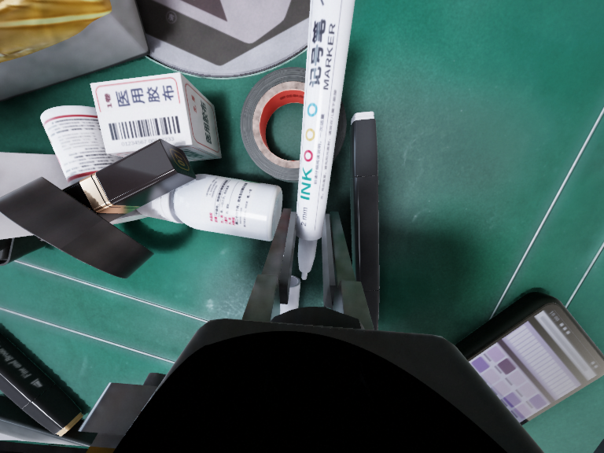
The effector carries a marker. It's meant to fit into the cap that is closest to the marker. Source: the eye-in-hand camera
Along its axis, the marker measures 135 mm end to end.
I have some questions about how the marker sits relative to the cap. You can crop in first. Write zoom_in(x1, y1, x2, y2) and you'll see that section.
zoom_in(260, 240, 360, 340)
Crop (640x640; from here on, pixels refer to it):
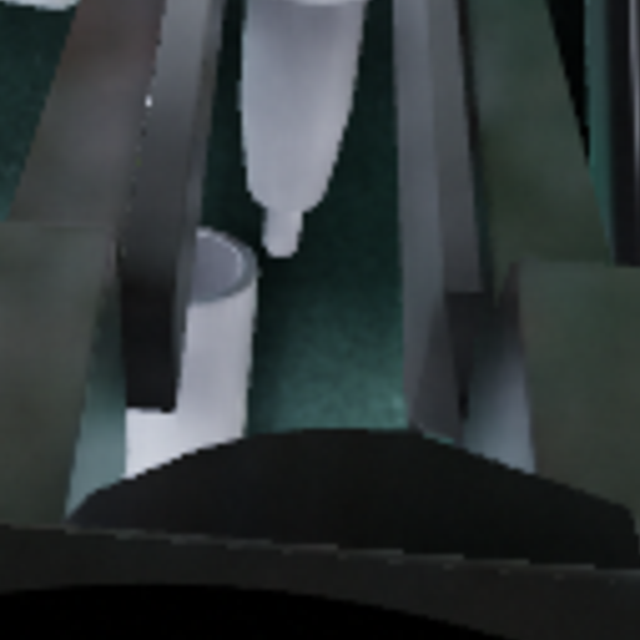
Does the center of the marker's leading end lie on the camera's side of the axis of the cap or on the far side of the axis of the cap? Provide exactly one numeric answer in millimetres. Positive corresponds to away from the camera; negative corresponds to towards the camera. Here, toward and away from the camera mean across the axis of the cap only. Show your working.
Leading end at [279, 253], cap at [189, 263]
Gap along the axis ≈ 8.4 mm
Pushed straight in, it lands at [273, 327]
Its miss has a component of 58.0 px towards the camera
Scale that way ≈ 5.85 px/mm
Offset = 58.0 / 5.85 = 9.9 mm
Answer: -9.9
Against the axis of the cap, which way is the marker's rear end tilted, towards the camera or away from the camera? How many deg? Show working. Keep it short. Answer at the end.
If it were straight, the marker would be seen about 57° from end-on
It's seen about 48° from end-on
Its rear end leans 57 - 48 = 9° towards the camera, so its leading end points away from the camera
Answer: towards, 9 degrees
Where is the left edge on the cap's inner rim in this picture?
[136, 259]
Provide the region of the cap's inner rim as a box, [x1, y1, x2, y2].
[136, 233, 241, 294]
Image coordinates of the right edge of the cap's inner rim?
[242, 266]
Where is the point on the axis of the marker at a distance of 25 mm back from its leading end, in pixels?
[302, 34]
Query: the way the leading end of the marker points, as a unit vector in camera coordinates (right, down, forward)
[-0.07, 0.89, 0.45]
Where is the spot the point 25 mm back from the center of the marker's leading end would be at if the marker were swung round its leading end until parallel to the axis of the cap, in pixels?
[299, 14]
